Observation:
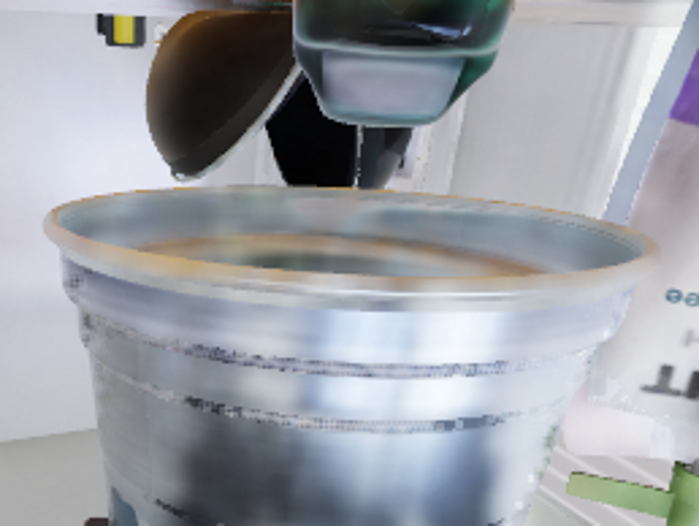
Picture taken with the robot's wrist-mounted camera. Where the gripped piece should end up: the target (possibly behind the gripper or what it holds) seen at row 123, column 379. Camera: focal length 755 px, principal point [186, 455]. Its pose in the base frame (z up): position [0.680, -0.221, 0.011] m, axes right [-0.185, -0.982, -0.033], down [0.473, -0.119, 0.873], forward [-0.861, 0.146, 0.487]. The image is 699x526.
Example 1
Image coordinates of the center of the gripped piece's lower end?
[334, 215]

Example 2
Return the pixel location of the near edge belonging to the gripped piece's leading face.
[318, 274]

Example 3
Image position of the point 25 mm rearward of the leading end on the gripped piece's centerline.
[319, 359]

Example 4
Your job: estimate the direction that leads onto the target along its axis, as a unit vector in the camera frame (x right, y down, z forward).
[0.03, -0.87, -0.49]

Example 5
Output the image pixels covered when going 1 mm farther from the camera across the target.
0.6

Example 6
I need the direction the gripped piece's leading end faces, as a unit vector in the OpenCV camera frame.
[0.03, -0.90, -0.43]

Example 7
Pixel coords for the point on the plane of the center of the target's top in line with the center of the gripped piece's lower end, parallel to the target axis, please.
[346, 120]

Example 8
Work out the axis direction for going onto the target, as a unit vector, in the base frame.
[0.00, 0.00, -1.00]

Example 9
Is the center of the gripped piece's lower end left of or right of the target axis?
Left

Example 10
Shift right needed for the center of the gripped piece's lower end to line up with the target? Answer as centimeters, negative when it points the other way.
+0.50

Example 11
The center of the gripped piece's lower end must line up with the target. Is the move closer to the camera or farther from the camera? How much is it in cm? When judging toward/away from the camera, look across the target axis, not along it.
Can't tell exactly from this view: somewhere between 0.40 cm closer and 1.50 cm farther. I'd look again from closer, or from another side.

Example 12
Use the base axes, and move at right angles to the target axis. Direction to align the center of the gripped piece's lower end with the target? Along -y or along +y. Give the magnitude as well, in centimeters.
0.49 cm -y

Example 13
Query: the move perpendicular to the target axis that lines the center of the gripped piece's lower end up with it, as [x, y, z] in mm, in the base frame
[1.7, -4.9, 0.0]

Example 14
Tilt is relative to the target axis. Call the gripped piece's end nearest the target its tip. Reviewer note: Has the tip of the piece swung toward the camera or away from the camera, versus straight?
The tip has swung 3.5° away from the camera.

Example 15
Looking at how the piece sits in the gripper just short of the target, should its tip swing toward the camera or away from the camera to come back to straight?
Its tip should swing 3.5° toward the camera.

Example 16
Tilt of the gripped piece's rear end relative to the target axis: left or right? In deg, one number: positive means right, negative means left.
+1.2

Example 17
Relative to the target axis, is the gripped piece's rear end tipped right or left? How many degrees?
1.2° right
